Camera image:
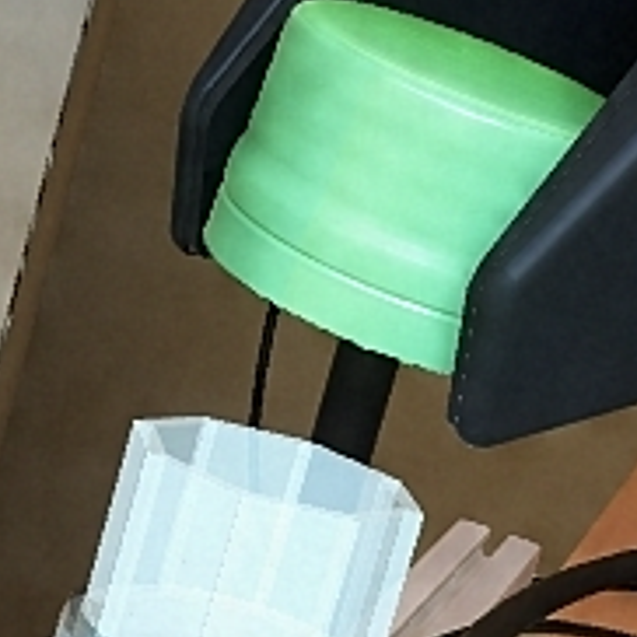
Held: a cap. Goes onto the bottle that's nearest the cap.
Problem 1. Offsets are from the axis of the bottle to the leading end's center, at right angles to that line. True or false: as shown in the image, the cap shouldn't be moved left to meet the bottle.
False
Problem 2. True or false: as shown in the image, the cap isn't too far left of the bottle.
True
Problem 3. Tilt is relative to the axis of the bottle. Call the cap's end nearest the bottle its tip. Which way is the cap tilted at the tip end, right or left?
Left
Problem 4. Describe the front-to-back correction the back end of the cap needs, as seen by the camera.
Leaning away from the camera
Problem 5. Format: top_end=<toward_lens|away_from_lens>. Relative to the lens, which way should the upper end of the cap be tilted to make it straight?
top_end=away_from_lens
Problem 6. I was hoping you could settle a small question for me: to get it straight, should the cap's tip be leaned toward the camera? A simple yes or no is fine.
Yes
